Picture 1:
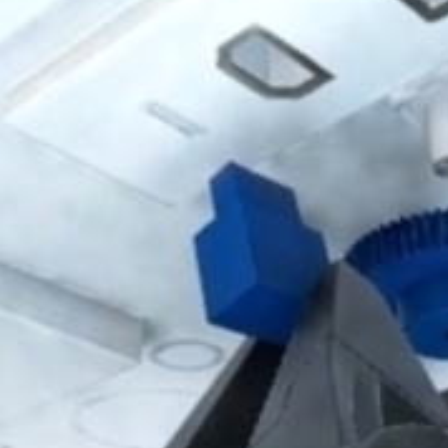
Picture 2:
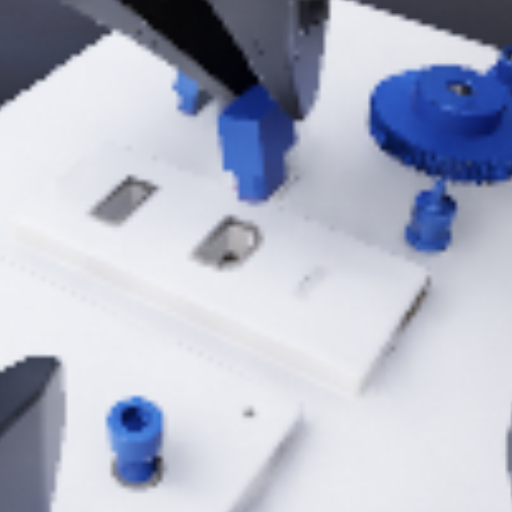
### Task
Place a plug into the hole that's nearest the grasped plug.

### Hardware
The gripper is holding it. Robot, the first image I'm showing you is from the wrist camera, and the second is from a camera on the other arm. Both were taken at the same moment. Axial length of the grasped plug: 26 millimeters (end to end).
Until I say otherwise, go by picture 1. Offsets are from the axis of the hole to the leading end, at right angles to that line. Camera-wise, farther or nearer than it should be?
Farther
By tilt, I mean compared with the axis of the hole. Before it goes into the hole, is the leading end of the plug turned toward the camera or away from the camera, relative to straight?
away
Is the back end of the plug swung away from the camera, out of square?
No
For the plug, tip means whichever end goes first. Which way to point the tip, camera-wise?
Toward the camera.
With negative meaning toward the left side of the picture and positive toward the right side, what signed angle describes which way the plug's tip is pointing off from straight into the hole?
-11°
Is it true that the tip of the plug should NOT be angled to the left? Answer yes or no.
yes
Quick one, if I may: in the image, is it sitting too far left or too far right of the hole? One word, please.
left
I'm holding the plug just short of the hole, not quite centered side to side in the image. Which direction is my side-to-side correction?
Rightward.
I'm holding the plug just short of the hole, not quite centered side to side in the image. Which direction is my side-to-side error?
Leftward.
